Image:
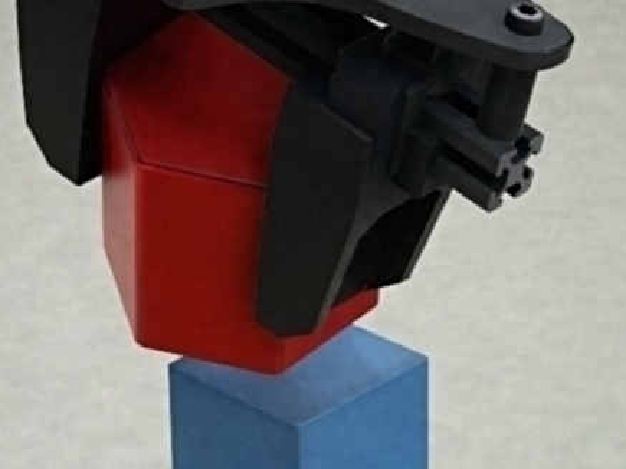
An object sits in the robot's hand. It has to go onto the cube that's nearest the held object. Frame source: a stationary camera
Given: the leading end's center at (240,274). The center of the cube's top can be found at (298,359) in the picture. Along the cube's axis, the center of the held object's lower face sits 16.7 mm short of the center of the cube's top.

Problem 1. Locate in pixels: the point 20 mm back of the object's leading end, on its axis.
(242,185)

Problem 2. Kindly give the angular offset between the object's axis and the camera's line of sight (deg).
44

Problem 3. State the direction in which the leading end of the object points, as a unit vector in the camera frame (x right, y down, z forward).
[-0.02, 0.69, 0.72]

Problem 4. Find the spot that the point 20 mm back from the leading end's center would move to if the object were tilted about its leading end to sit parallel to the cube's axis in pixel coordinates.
(236,160)

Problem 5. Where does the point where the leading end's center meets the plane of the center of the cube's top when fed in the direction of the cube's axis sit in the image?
(243,367)

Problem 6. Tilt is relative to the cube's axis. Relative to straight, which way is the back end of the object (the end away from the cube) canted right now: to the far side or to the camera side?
Camera side

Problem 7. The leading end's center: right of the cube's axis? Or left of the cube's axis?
left

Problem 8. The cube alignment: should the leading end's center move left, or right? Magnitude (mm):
8.9 mm right

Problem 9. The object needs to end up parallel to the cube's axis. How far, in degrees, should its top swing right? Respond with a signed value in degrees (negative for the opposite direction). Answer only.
-2

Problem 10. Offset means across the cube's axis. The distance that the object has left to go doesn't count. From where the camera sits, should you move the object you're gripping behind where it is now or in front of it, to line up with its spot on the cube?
Behind

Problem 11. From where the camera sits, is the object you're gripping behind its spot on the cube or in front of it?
In front
